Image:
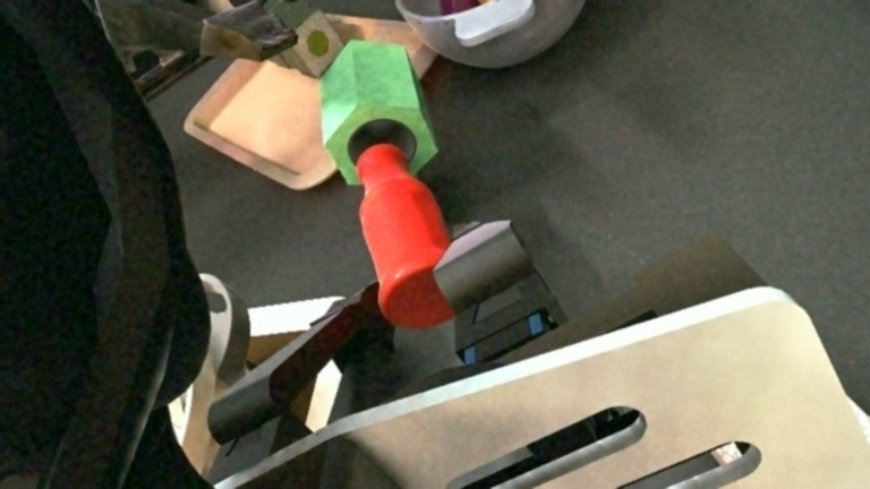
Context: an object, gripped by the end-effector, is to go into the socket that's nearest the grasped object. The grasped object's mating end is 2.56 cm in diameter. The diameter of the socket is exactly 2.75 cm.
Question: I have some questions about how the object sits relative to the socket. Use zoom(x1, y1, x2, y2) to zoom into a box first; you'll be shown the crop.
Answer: zoom(200, 50, 500, 350)
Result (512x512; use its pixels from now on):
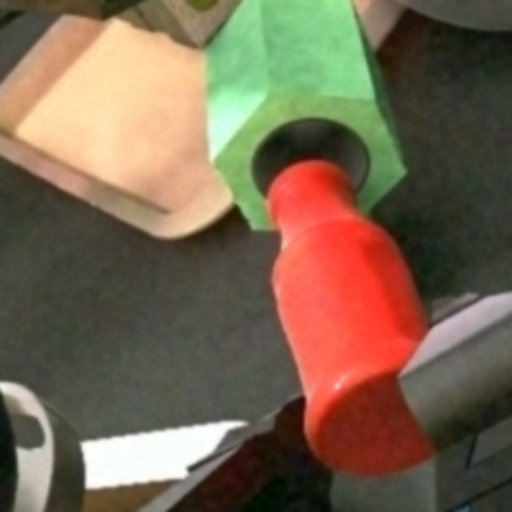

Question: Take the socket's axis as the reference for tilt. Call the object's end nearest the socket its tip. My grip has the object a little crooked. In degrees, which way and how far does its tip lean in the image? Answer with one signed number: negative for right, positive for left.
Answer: 7°

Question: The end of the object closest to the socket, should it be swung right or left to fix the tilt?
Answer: It should be swung right.

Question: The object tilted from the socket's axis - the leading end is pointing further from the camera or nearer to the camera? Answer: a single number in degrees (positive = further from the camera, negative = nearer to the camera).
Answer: 3

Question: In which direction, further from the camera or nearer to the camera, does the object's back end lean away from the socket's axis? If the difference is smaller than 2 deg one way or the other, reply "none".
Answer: Nearer
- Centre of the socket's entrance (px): [311, 167]
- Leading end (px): [309, 195]
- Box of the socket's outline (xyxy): [255, 121, 365, 210]
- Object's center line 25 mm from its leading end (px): [332, 258]
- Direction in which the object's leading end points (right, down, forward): [-0.27, -0.67, 0.69]
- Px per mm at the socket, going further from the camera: 3.2
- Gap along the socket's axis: 9.9 mm
